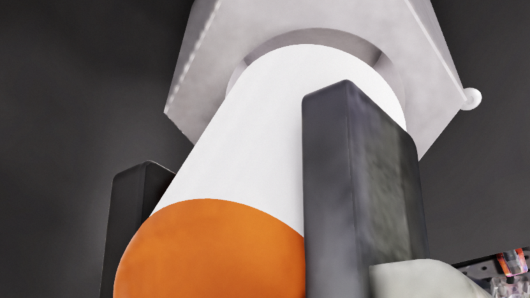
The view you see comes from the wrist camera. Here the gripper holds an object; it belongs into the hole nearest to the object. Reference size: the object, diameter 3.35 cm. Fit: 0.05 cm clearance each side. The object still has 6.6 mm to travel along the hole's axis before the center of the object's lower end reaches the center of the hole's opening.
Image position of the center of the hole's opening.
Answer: x=315, y=107
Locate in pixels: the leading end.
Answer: x=316, y=127
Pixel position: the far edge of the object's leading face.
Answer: x=317, y=201
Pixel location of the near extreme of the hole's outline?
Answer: x=311, y=27
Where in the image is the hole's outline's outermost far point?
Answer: x=318, y=176
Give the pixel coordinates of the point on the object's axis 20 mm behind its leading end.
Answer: x=285, y=187
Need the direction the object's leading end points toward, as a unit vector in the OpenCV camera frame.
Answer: [0.26, -0.46, 0.85]
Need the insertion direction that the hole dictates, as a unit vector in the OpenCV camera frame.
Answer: [-0.01, -0.58, 0.82]
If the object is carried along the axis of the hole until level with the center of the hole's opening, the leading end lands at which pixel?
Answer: x=315, y=106
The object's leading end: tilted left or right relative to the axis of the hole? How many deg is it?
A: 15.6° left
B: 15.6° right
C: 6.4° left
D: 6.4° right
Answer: B
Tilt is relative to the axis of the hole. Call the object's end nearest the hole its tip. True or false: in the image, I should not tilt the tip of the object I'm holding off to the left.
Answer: False
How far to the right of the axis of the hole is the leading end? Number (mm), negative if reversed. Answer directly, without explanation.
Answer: 0
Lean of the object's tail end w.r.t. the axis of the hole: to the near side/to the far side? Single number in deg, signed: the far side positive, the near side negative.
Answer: -7.4
